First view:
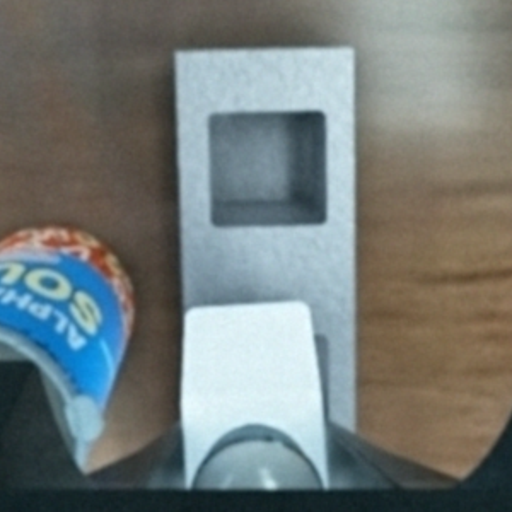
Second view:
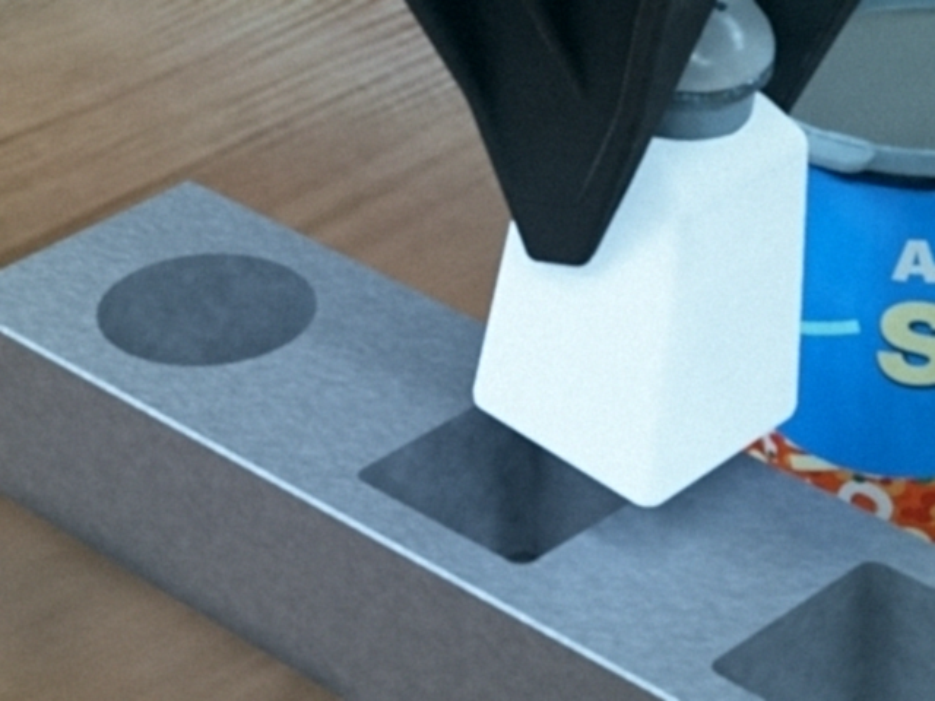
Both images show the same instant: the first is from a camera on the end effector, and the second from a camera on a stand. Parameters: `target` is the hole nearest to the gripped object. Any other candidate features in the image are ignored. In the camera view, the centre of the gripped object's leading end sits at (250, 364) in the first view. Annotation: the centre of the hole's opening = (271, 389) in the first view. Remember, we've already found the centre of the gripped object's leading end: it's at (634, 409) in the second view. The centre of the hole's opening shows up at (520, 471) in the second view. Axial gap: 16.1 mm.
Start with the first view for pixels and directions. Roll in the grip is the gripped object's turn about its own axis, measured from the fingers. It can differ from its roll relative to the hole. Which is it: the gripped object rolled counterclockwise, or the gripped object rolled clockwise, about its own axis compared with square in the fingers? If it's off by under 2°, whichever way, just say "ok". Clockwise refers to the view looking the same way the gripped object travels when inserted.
Counterclockwise
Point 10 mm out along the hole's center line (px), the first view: (274, 407)
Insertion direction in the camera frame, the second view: [0.03, 0.85, 0.52]
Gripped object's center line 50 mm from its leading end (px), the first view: (255, 458)
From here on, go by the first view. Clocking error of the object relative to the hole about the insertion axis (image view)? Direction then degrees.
CCW 3 deg
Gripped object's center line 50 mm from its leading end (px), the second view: (668, 142)
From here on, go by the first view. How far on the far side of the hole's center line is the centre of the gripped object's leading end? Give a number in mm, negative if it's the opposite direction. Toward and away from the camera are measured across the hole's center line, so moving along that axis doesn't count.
-18.6
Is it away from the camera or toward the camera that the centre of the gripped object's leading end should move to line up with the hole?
Away
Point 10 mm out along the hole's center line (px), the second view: (518, 418)
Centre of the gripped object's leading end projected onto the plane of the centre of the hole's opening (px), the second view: (634, 494)
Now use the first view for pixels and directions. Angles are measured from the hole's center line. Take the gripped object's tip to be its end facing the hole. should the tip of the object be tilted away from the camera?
no
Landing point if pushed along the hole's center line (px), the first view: (248, 338)
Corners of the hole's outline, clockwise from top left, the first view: (213, 335), (328, 334), (329, 441), (216, 443)
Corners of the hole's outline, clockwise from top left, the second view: (350, 475), (517, 381), (690, 466), (522, 568)
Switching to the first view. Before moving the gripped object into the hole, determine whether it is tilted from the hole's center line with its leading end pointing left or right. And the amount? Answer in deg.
0°
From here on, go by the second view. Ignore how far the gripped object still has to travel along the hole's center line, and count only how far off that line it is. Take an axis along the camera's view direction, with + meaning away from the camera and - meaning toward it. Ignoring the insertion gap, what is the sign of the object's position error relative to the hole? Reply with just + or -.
-
